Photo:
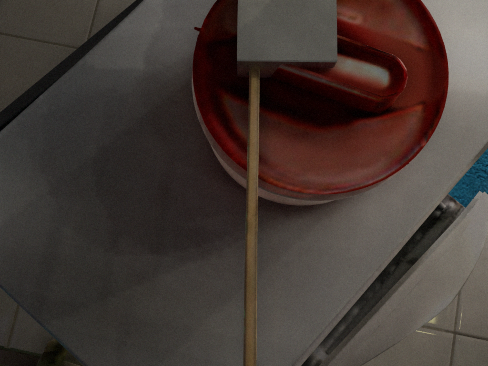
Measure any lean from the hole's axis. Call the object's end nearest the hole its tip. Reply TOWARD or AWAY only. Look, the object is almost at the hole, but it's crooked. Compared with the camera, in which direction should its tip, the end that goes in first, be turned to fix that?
TOWARD
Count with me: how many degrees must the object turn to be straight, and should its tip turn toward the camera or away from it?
8 degrees, toward the camera.
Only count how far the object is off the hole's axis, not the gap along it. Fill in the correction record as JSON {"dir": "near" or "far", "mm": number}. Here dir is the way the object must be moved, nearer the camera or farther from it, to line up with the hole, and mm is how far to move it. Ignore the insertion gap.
{"dir": "far", "mm": 6}
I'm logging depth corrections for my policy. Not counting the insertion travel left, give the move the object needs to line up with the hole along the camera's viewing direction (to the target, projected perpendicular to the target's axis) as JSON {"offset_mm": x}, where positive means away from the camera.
{"offset_mm": 6}
